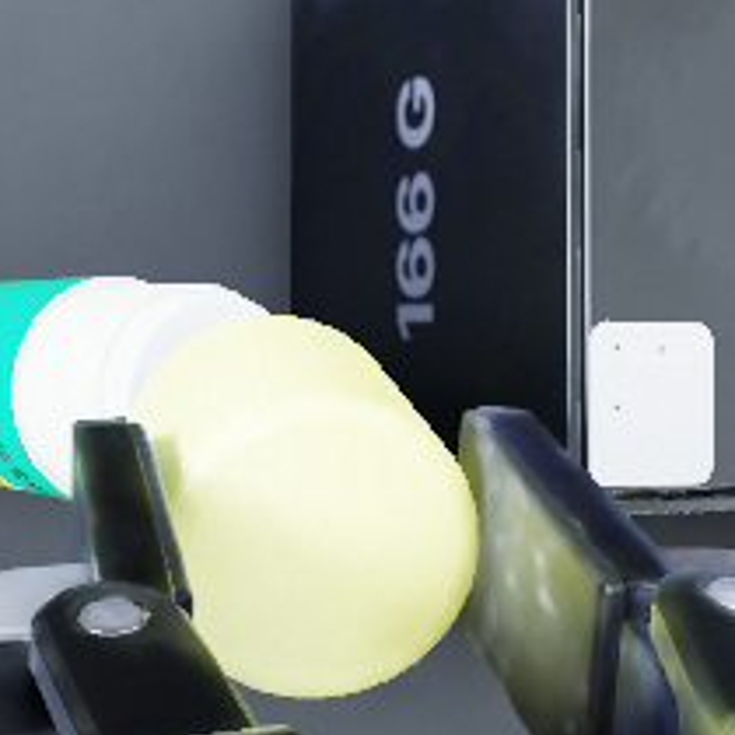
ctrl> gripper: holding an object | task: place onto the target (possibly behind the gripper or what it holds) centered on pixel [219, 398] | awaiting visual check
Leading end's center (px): x=264, y=450
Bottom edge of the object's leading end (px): x=245, y=580
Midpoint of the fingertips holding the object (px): x=295, y=502
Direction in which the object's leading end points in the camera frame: [-0.01, -0.23, 0.97]
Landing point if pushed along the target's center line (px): x=208, y=444
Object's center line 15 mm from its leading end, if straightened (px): x=347, y=460
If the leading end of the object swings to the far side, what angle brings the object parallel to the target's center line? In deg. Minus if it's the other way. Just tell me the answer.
-22
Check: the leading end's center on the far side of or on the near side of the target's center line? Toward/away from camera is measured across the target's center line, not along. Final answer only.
Near side
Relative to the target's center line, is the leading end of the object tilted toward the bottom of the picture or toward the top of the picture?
Up
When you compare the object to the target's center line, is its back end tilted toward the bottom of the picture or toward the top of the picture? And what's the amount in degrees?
18° down
